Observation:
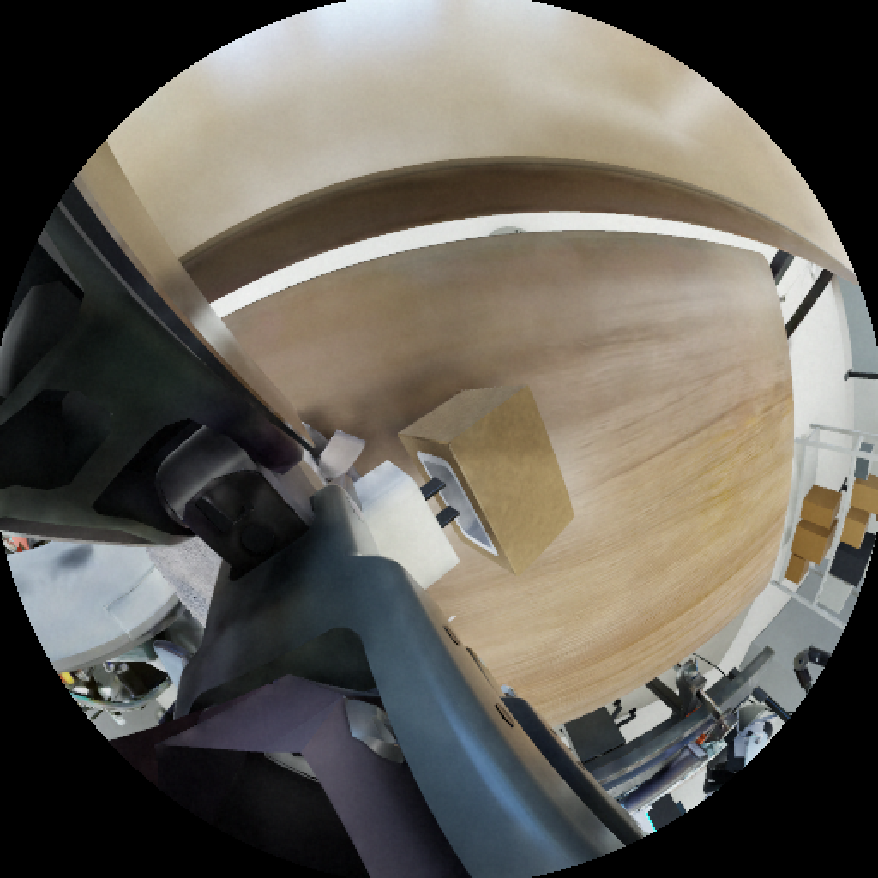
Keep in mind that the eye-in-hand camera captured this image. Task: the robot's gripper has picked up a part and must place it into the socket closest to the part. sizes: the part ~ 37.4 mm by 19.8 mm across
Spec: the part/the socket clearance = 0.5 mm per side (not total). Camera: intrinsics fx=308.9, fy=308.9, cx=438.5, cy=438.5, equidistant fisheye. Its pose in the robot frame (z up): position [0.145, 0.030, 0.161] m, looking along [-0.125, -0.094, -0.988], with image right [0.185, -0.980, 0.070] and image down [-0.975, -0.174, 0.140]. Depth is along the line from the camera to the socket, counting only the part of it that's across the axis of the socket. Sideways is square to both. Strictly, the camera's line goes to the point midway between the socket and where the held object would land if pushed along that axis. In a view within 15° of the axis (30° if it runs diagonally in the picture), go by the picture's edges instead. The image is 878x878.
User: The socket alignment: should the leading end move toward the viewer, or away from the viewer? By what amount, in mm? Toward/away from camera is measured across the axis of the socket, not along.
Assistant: Hard to tell from this view: somewhere between 11.0 mm away and 21.0 mm away. A closer look or another angle would help.
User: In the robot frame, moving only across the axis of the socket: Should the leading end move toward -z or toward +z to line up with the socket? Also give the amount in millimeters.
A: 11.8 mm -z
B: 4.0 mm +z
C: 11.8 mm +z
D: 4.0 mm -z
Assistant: A
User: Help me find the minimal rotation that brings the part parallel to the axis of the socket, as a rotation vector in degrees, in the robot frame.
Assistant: [1, 0, 0]
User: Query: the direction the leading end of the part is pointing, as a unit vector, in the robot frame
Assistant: [0.62, -0.69, -0.36]
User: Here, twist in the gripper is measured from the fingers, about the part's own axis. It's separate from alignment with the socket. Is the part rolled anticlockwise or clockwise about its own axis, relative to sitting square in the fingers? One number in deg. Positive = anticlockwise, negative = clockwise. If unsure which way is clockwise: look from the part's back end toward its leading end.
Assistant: -15
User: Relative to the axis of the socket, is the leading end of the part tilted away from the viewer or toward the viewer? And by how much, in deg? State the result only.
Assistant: 1° toward
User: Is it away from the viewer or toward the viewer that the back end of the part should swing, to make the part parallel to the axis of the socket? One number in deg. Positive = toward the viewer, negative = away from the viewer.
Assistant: +1
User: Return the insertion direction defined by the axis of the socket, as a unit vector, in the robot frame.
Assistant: [0.62, -0.69, -0.37]
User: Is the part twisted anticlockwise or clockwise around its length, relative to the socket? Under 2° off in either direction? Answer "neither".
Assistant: Clockwise
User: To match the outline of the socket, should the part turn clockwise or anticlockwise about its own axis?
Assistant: Anticlockwise
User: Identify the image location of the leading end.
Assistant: (448, 495)
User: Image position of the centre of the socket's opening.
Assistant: (457, 505)
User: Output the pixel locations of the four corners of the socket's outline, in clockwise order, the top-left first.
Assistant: (421, 458), (448, 467), (493, 550), (464, 532)
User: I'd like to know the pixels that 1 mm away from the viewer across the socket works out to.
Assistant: 0.8
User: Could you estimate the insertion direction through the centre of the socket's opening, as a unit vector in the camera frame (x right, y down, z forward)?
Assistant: [0.76, -0.54, 0.36]
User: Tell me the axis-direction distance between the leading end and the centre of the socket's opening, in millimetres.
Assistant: 5.0
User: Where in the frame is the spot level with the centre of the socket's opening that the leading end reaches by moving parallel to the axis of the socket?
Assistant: (459, 486)
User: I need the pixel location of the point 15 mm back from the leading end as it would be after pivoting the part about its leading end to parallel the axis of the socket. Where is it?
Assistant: (410, 524)
